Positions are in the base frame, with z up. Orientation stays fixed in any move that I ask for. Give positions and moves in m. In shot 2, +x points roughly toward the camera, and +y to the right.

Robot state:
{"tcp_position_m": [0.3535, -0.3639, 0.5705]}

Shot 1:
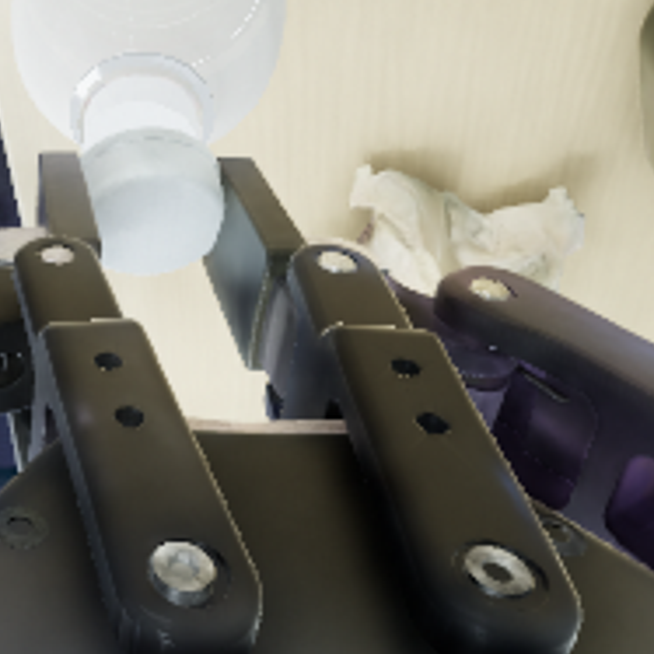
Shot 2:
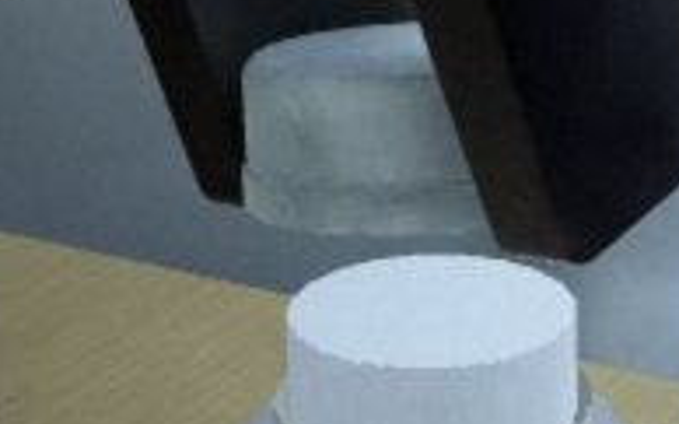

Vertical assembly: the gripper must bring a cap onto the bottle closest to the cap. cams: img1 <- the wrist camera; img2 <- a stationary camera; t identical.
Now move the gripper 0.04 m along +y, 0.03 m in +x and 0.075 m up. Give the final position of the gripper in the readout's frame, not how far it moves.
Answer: [0.3835, -0.3239, 0.6455]
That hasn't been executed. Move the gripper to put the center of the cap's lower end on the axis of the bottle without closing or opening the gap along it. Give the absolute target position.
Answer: [0.3553, -0.3638, 0.5705]
